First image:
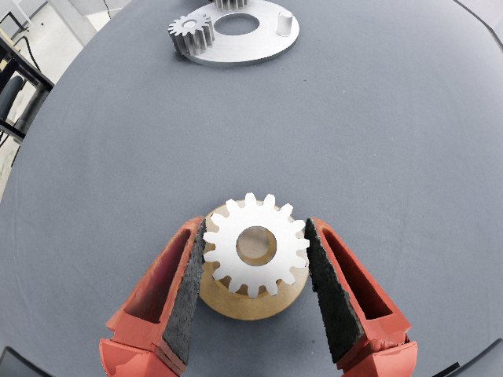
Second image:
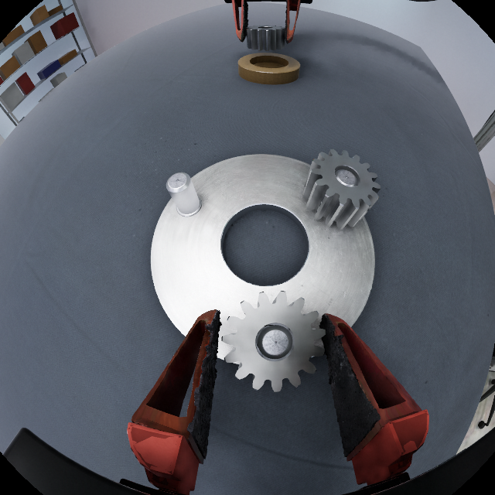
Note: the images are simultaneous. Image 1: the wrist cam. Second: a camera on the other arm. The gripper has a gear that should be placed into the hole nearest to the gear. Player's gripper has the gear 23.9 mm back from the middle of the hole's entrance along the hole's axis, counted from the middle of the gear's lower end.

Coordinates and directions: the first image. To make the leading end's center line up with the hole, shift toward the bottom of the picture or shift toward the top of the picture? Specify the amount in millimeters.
down, 10.6 mm
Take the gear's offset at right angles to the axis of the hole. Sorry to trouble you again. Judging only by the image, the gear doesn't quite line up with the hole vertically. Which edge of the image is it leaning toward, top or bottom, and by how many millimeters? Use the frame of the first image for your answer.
Top, 10.6 mm
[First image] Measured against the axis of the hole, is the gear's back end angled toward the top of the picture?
no
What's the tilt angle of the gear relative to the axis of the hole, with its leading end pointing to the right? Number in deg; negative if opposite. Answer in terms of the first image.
-2.5
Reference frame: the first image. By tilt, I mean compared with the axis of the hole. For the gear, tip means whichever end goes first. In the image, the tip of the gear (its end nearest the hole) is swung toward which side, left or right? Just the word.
left
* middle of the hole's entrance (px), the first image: [248, 261]
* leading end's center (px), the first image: [254, 243]
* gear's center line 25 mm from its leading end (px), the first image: [256, 246]
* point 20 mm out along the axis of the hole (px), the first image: [247, 263]
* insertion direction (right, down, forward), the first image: [0.02, 0.25, 0.97]
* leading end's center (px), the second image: [266, 46]
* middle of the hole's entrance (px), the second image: [269, 61]
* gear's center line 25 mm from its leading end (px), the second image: [265, 27]
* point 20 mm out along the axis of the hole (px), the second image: [269, 47]
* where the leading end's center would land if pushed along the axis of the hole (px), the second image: [265, 63]
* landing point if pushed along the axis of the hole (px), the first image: [254, 243]
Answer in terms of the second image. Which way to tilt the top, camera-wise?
Toward the camera.
